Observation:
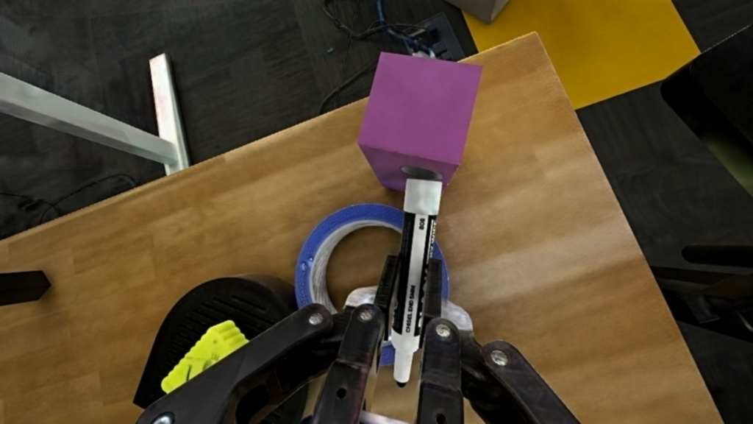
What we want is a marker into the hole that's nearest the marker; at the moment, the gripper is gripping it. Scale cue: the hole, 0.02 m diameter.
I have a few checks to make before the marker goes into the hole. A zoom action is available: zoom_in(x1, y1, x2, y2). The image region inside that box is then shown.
zoom_in(350, 150, 500, 300)
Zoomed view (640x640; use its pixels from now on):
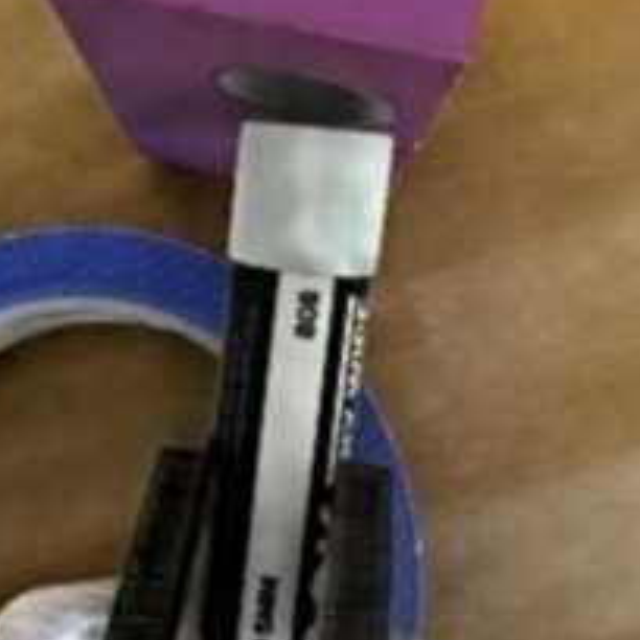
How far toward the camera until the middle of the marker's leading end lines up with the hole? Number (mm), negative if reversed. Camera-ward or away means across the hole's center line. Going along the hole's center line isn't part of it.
1.7
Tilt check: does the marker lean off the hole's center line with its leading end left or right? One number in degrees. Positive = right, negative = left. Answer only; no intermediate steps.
-7
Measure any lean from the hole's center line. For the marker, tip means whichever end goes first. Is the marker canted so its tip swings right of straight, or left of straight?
Left
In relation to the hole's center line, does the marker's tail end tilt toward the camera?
No
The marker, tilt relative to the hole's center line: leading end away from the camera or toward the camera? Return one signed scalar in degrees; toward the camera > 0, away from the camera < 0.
12
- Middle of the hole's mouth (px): [299, 98]
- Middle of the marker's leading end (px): [317, 128]
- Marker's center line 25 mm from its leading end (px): [293, 331]
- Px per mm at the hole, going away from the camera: 2.1
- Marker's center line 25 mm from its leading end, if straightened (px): [268, 329]
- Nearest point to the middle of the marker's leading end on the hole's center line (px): [294, 120]
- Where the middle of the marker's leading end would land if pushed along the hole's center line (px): [322, 106]
